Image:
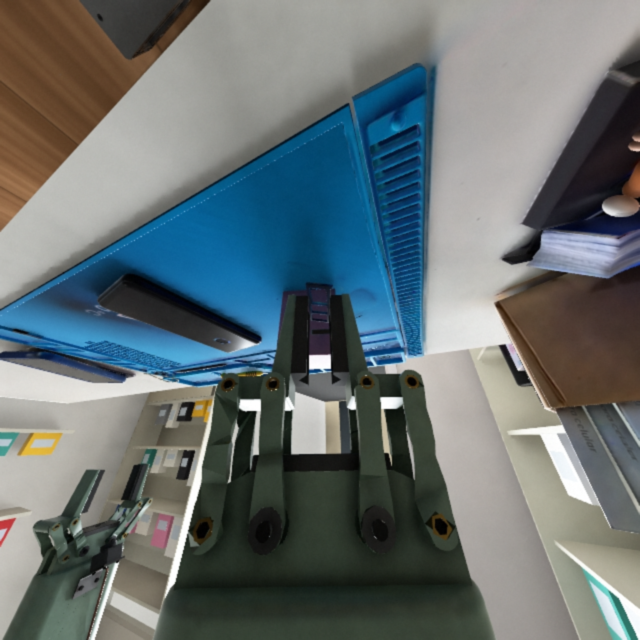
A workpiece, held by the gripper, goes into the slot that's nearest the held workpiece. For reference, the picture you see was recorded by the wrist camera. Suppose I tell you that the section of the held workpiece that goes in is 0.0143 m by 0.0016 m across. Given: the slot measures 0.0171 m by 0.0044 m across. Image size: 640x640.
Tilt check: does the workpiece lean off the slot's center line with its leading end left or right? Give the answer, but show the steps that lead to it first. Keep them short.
Leading end at (319, 320)
30 mm back along its center line: (317, 293)
If it were straight, that would be at (315, 295)
The difference has a component of 3.0 px right
At about 1.67 px/mm, that's 3.0 / 1.67 = 1.8 mm
Its rear end leans asin(1.8 / 30) = 3° that way, so its leading end points left
So: left
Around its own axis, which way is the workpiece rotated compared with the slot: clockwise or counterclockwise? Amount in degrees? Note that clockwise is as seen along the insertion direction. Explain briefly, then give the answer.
Across its leading end, its midline runs from (310, 319) to (329, 321)
Matched to the slot, that would run from (310, 321) to (329, 320)
So it's rolled about 9° clockwise
So: clockwise, 9°
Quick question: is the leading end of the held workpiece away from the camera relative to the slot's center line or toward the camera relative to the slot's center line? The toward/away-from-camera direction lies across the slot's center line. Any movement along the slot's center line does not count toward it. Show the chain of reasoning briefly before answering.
Leading end at (319, 320), slot at (322, 331)
Gap along the axis ≈ 30.8 mm
Pushed straight in, it lands at (323, 338)
Its miss has a component of 7.3 px toward the camera
Scale that way ≈ 1.05 px/mm
Offset = 7.3 / 1.05 = 7.0 mm
So: toward
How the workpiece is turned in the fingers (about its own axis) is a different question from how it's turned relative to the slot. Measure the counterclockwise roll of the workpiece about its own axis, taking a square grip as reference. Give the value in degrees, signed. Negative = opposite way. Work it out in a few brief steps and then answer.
Across its leading end, its midline runs from (310, 319) to (329, 321)
Square in the fingers, that would run from (310, 321) to (329, 320)
So it's rolled about 10° clockwise
So: -10
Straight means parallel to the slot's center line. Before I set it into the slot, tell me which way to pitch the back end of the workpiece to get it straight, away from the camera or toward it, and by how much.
Toward the camera by 4°
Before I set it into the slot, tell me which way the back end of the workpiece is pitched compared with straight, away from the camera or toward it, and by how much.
Away from the camera by 4°
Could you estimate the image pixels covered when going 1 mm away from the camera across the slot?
1.0
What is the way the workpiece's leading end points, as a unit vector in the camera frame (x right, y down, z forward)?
[0.04, 0.56, 0.83]
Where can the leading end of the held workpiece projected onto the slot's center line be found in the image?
(318, 312)
